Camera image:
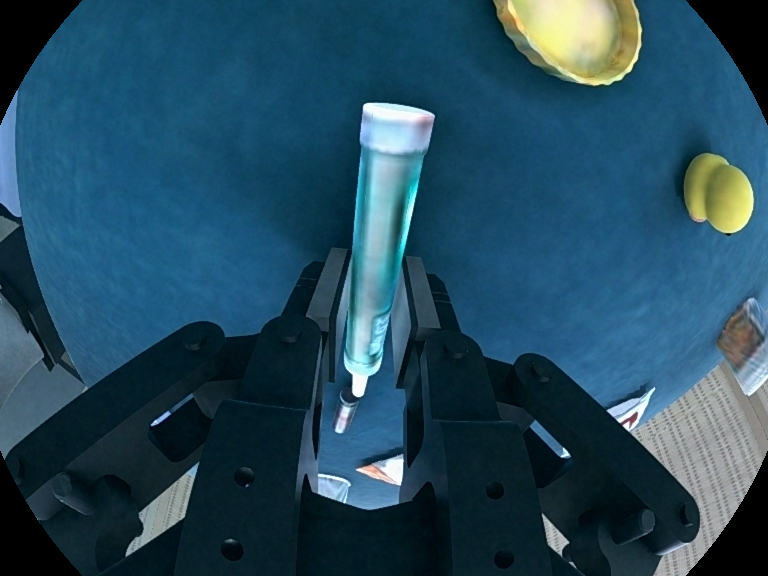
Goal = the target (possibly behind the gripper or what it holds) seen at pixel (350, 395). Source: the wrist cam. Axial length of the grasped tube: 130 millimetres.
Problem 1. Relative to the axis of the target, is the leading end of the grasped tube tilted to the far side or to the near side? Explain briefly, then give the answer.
If it were straight, the grasped tube would be seen about 31° from end-on
It's seen about 26° from end-on
Its tail end leans 31 - 26 = 5° to the near side, so its leading end points to the far side
Answer: Far side
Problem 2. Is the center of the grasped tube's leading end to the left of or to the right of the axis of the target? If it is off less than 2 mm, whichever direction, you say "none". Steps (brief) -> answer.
Leading end at [358, 391], target at [350, 395]
Gap along the axis ≈ 5.5 mm
Pushed straight in, it lands at [356, 396]
Its miss has a component of 6.3 px right
Scale that way ≈ 1.86 px/mm
Offset = 6.3 / 1.86 = 3.4 mm
Answer: Right
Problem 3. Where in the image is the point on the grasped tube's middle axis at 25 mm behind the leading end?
[361, 367]
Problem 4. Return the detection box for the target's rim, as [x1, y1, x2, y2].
[341, 387, 358, 402]
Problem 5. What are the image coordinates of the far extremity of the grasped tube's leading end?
[359, 386]
